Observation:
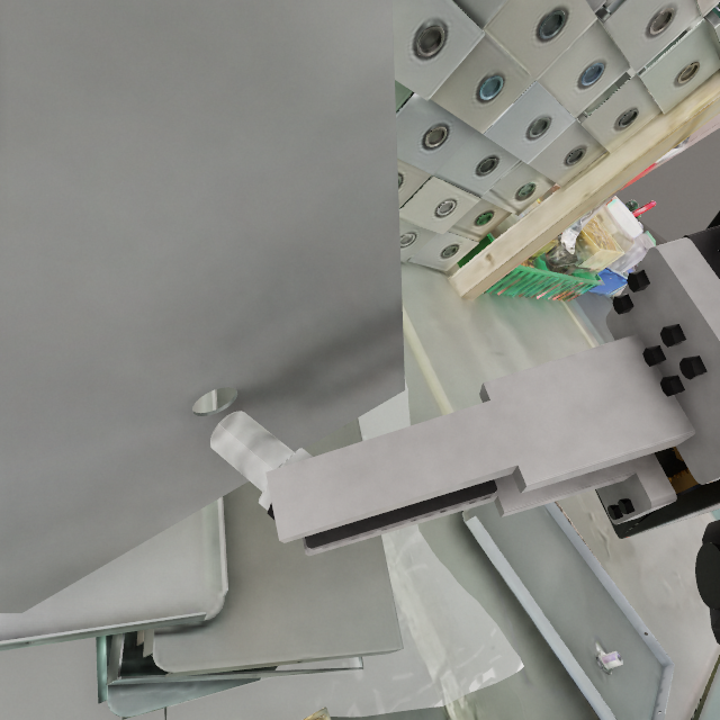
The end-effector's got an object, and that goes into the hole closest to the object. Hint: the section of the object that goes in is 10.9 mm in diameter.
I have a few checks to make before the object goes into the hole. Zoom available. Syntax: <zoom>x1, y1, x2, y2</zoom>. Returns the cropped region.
<zoom>140, 370, 310, 540</zoom>
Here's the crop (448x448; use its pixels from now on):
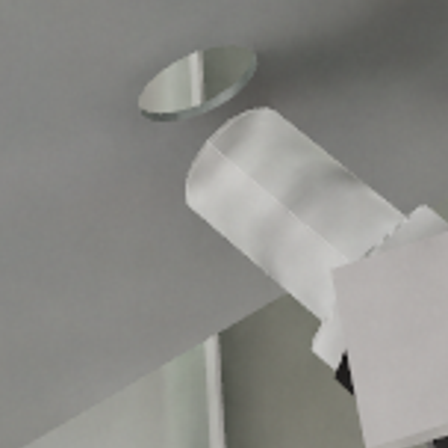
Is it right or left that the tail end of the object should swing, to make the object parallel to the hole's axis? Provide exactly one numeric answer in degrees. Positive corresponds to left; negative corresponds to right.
21
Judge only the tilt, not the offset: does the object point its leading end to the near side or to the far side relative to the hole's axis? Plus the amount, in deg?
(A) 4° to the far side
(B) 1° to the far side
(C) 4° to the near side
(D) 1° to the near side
A
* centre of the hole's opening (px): (198, 83)
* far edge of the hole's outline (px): (210, 108)
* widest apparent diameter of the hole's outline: 128 px
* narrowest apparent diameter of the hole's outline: 58 px
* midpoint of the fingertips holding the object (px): (403, 386)
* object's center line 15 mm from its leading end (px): (349, 256)
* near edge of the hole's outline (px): (185, 55)
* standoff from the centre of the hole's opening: 8.0 mm
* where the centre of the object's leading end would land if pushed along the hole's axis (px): (194, 83)
